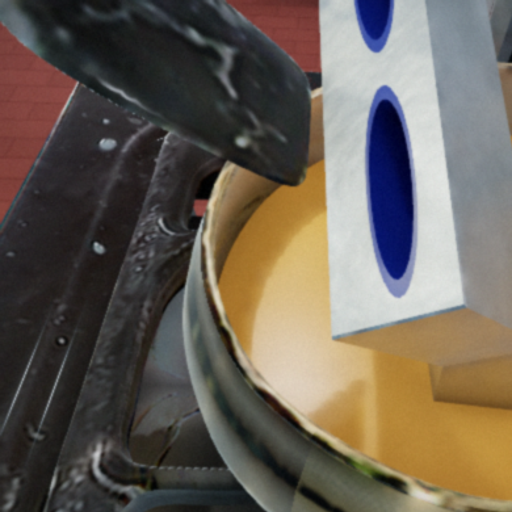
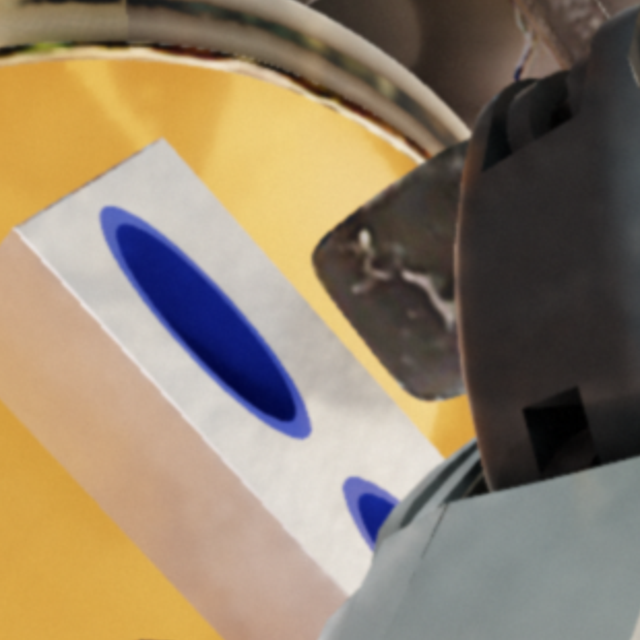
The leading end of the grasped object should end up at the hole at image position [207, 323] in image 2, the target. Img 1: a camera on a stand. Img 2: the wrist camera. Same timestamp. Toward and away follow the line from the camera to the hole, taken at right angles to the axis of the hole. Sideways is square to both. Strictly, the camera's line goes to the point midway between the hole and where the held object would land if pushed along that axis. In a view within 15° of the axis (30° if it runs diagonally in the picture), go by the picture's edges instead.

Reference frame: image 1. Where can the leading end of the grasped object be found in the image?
[309, 132]

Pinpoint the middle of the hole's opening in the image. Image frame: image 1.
[390, 183]

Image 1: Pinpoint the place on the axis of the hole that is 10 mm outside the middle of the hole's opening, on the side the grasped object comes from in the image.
[364, 164]

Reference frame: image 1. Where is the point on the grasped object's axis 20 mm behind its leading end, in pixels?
[238, 85]

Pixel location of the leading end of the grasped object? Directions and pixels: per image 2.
[358, 335]

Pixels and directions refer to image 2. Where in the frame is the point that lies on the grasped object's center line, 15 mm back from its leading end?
[407, 307]

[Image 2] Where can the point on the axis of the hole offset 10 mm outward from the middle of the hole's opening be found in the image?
[229, 304]

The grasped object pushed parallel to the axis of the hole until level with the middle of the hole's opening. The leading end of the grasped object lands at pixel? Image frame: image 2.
[347, 343]

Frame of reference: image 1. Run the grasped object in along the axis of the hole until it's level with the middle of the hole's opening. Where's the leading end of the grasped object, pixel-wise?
[322, 141]

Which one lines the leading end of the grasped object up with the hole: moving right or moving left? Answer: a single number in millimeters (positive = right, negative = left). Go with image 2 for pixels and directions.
-25.3

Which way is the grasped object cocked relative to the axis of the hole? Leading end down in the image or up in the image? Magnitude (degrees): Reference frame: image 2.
3° down

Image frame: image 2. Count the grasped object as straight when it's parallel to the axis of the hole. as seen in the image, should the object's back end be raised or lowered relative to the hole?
it should be lowered.

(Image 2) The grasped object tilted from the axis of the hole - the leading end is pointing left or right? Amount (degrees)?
9° left

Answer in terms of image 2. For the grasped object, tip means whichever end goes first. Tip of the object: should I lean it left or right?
Right.
